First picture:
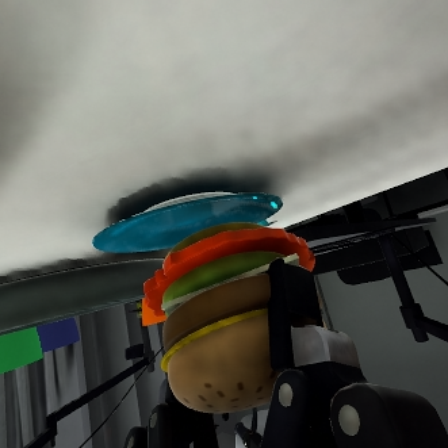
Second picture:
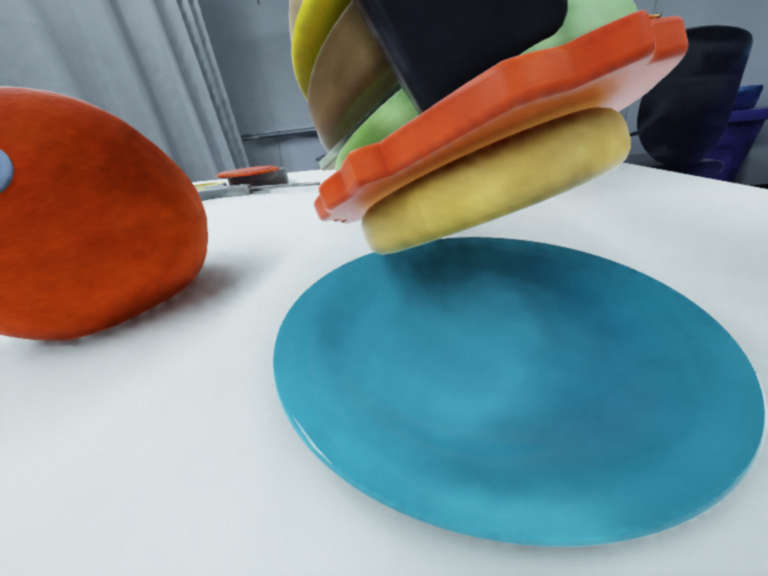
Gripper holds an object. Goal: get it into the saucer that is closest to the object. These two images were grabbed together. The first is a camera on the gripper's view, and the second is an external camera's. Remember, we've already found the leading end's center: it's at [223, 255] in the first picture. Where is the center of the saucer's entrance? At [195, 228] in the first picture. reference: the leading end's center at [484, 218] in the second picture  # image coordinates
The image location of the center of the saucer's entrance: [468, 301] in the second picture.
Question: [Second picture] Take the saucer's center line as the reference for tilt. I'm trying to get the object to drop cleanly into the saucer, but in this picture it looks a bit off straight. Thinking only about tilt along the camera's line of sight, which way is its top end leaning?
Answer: Away from the camera
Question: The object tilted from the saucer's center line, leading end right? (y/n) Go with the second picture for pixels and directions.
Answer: Yes
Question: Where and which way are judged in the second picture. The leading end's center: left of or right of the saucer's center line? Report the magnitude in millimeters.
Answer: 3 mm right
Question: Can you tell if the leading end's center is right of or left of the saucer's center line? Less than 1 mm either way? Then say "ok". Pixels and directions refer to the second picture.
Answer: Right
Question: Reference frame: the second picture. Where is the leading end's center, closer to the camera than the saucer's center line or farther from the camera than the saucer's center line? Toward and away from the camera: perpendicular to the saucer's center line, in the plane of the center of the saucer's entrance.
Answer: Farther
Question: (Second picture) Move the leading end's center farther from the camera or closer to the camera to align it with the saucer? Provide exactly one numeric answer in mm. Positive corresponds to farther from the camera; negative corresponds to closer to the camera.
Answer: -12
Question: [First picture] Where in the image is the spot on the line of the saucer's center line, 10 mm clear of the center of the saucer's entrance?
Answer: [199, 245]
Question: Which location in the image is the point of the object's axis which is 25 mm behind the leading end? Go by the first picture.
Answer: [233, 301]
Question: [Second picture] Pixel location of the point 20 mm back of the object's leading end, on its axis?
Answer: [459, 142]
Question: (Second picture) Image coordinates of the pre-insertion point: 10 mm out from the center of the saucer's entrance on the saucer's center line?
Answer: [469, 267]
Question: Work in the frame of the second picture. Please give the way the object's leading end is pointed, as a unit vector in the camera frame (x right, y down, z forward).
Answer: [0.36, 0.92, 0.14]
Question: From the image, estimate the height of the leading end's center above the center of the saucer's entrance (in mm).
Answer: 19
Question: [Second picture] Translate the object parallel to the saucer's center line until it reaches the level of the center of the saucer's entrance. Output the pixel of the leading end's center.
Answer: [479, 280]
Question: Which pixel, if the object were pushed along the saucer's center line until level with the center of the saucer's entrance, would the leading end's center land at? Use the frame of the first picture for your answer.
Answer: [215, 221]
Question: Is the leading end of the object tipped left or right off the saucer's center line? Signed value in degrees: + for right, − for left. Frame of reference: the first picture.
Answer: +1
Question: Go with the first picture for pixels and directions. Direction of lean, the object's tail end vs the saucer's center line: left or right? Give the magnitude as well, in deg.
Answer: 1 deg left
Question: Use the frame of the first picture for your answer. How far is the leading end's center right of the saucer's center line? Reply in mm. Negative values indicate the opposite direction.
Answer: +11
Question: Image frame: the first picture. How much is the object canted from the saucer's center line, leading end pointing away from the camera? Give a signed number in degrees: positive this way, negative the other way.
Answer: +25
